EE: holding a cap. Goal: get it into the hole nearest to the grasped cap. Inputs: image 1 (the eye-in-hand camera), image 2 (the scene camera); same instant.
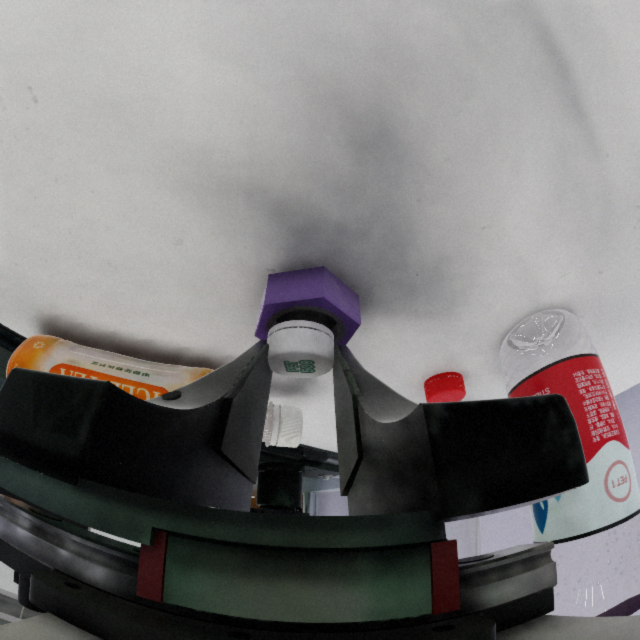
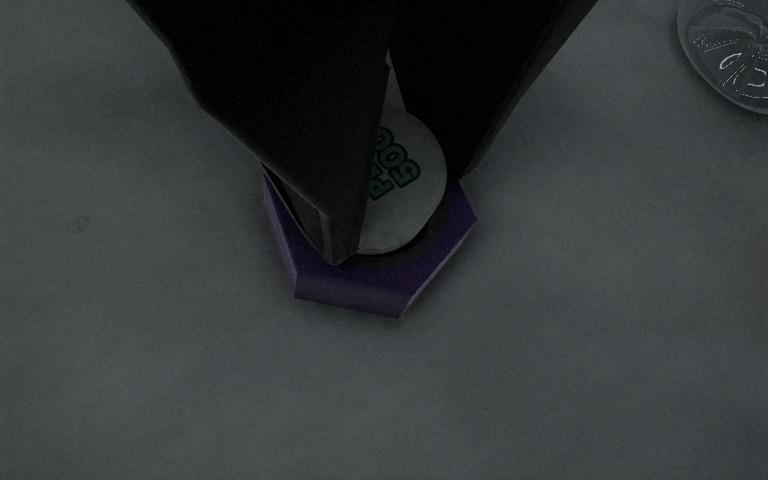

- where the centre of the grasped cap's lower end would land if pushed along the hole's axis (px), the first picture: (301, 330)
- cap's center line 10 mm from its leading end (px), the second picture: (375, 172)
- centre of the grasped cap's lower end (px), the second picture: (366, 191)
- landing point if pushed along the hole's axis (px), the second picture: (363, 199)
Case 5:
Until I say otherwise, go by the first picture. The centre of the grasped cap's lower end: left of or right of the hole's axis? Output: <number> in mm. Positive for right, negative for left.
-2.1
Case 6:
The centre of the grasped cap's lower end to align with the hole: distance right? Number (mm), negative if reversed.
2.1
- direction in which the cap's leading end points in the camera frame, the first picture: [0.01, -0.85, 0.52]
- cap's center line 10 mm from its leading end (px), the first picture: (299, 357)
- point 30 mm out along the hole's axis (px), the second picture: (394, 121)
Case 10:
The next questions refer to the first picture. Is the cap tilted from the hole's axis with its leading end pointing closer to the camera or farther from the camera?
closer
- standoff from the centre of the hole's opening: 3.7 mm
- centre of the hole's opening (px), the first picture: (305, 331)
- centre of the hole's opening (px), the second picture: (372, 195)
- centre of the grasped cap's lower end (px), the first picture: (300, 337)
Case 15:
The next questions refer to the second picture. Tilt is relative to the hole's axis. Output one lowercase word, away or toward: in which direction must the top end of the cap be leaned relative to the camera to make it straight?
away
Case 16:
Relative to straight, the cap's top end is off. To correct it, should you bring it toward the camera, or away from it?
away
